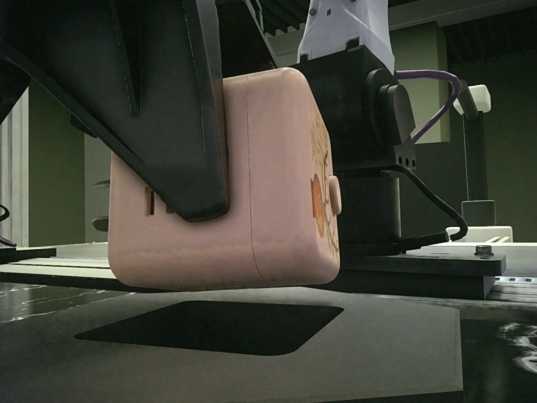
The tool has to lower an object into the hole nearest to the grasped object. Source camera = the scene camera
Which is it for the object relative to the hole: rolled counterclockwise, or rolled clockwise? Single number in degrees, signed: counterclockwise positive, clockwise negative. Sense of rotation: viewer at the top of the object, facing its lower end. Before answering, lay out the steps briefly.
Across its lower end, its midline runs from [157, 290] to [325, 279]
Matched to the hole, that would run from [162, 290] to [323, 278]
So it's rolled about 7° counterclockwise
So: +7

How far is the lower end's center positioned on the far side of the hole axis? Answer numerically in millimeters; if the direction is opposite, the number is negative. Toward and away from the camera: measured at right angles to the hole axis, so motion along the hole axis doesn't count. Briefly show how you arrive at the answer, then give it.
Lower end at [237, 285], hole at [223, 320]
Gap along the axis ≈ 8.6 mm
Pushed straight in, it lands at [237, 313]
Its miss has a component of 6.7 px farther from the camera
Scale that way ≈ 0.68 px/mm
Offset = 6.7 / 0.68 = 9.9 mm
So: +9.9

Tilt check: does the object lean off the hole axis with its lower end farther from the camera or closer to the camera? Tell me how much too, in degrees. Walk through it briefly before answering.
If it were straight, the object would be seen about 83° from end-on
It's seen about 94° from end-on
Its top leans 94 - 83 = 11° farther from the camera, so its lower end points closer to the camera
So: 11 degrees closer

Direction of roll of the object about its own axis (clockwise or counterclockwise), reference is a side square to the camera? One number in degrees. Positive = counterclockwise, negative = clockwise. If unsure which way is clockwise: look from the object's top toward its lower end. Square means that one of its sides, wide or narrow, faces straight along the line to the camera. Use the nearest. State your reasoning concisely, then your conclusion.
Across its lower end, its midline runs from [157, 290] to [325, 279]
Square to the camera, that would run from [147, 288] to [325, 281]
So it's rolled about 19° clockwise
So: -19
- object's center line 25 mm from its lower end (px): [235, 205]
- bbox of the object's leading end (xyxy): [112, 272, 336, 293]
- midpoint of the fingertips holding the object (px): [218, 233]
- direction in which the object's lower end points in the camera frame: [0.04, 0.97, -0.24]
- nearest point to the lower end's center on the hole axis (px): [222, 290]
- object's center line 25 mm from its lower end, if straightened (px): [235, 203]
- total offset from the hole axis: 10.8 mm
